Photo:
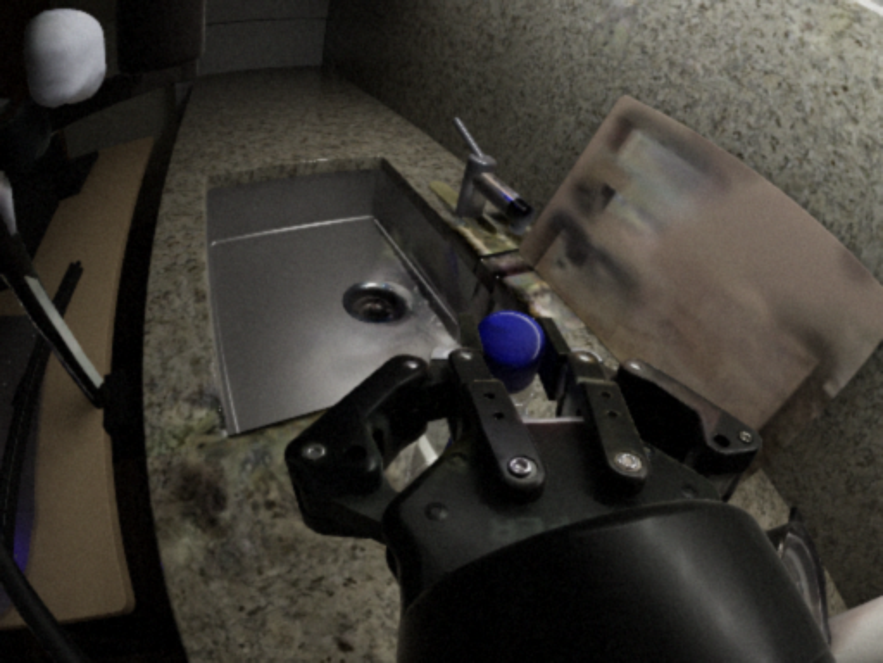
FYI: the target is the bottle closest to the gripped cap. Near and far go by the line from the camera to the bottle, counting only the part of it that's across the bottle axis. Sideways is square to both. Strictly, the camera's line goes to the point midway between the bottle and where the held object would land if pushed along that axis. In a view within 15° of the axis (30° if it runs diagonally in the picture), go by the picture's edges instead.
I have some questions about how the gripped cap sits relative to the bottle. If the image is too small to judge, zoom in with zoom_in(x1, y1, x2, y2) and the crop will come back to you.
zoom_in(420, 270, 600, 450)
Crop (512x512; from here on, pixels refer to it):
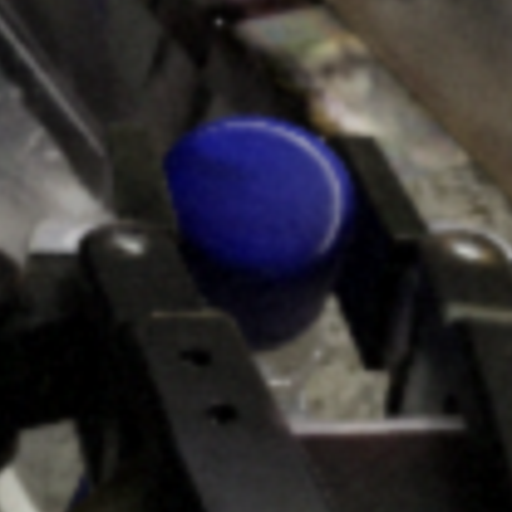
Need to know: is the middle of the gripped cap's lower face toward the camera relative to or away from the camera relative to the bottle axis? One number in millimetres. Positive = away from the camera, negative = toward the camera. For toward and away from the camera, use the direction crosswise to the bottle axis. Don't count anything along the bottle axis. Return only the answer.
0.9
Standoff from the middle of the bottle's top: 8.3 mm
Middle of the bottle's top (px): (254, 323)
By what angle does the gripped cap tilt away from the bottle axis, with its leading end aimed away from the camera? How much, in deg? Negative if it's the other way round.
12
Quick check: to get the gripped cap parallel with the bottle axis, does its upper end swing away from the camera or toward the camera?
Away
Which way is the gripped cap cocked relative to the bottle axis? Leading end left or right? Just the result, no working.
Right
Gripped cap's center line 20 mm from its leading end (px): (255, 199)
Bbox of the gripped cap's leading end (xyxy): [141, 193, 330, 355]
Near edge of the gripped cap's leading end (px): (198, 346)
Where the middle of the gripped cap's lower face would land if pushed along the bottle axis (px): (221, 301)
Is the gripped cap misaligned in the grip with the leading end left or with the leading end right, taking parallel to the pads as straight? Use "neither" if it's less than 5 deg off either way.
neither
